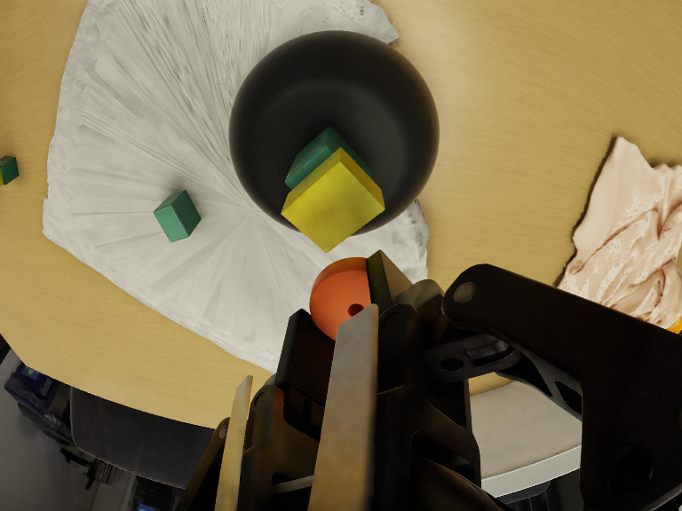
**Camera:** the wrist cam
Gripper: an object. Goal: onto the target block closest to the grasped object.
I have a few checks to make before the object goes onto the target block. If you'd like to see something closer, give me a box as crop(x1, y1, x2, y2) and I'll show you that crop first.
crop(180, 110, 470, 400)
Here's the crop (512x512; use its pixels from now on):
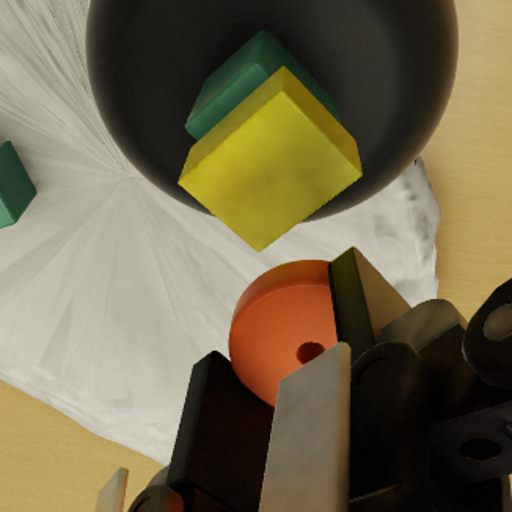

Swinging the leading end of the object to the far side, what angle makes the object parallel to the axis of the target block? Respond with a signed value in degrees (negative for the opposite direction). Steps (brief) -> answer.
If it were straight, the object would be seen about 44° from end-on
It's seen about 33° from end-on
Its tail end leans 44 - 33 = 11° to the near side, so its leading end points to the far side
Answer: -11

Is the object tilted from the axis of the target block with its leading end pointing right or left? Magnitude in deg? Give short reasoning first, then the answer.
Leading end at (310, 326)
10 mm back along its center line: (311, 351)
If it were straight, that would be at (311, 358)
The difference has a component of 0.4 px left
At about 4.63 px/mm, that's 0.4 / 4.63 = 0.1 mm
Its tail end leans asin(0.1 / 10) = 1° that way, so its leading end points right
Answer: 1° right

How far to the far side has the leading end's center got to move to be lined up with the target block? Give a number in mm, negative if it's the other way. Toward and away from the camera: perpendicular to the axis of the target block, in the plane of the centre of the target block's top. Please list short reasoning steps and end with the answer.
Leading end at (310, 326), target block at (269, 178)
Gap along the axis ≈ 26.0 mm
Pushed straight on, it lands at (309, 259)
Its miss has a component of 79.5 px to the far side
Scale that way ≈ 3.31 px/mm
Offset = 79.5 / 3.31 = 24.0 mm
Answer: -24.0
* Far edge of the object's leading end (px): (307, 386)
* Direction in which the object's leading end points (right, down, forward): [0.03, -0.44, 0.90]
